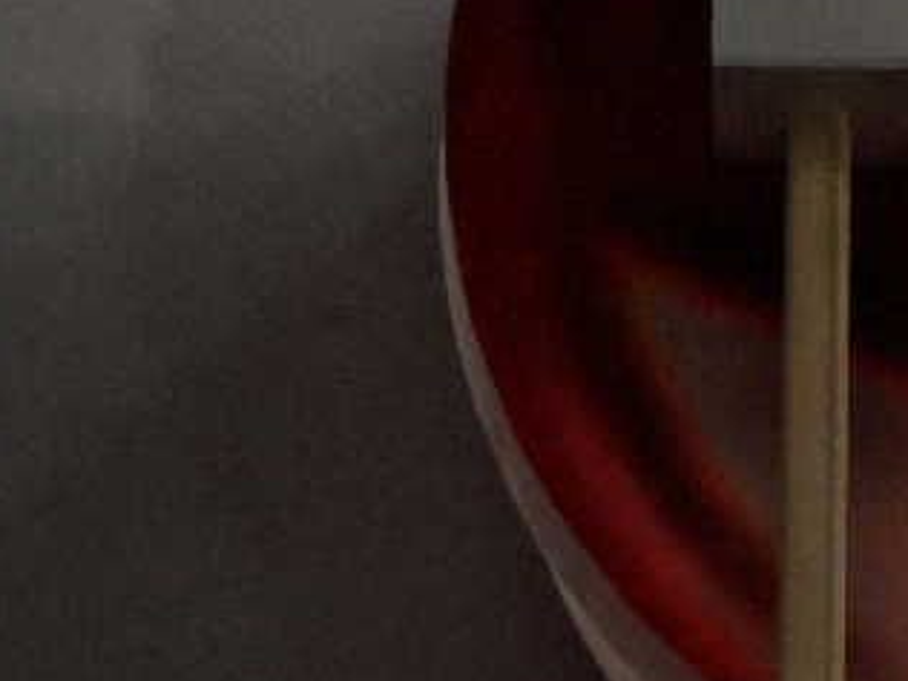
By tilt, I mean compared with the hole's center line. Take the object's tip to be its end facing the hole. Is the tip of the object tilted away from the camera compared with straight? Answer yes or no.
yes
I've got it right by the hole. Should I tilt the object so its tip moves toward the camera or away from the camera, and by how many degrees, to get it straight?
Tip toward the camera, 8°
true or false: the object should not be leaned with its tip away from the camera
true
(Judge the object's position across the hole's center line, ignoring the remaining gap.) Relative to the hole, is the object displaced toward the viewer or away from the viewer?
Toward the viewer
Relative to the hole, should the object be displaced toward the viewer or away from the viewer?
Away from the viewer
